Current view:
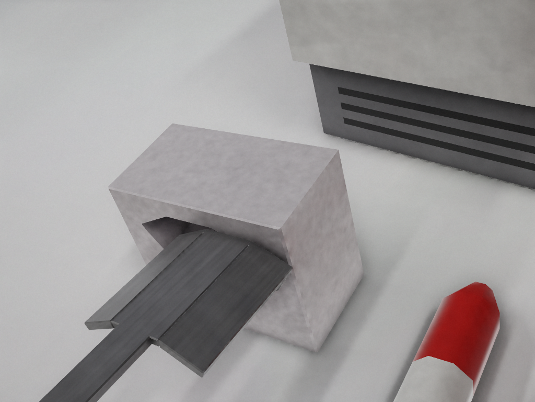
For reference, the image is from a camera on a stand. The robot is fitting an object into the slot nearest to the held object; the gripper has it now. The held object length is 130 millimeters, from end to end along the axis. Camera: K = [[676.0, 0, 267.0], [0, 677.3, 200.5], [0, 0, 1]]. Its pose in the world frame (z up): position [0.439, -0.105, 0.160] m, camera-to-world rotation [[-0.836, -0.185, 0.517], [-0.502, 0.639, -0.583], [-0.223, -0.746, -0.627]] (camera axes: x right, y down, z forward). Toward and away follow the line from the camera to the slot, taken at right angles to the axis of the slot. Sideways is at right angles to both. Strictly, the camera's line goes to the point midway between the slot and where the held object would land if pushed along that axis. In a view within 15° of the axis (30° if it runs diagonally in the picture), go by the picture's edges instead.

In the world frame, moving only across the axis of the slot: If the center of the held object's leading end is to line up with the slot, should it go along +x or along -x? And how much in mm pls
+x, 14 mm

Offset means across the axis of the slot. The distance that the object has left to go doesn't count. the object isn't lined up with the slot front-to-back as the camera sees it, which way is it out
forward, toward the camera

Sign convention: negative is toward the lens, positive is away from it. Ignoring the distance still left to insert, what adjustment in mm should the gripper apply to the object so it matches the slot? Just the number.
10

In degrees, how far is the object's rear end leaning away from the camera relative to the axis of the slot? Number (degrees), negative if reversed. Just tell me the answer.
-4.7

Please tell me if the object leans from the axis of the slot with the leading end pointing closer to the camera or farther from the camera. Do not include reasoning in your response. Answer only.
Farther

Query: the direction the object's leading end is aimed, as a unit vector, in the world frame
[-0.01, -0.99, -0.12]

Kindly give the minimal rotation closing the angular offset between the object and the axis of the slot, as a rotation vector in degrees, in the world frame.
[-7, 0, 1]

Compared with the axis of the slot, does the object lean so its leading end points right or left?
Right

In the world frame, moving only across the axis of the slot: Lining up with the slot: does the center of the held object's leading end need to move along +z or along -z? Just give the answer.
-z
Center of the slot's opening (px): (196, 242)
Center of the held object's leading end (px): (234, 254)
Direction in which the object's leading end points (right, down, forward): [0.54, -0.54, 0.65]
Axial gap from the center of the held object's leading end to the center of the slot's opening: 1 mm
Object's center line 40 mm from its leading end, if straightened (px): (143, 371)
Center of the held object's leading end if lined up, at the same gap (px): (194, 245)
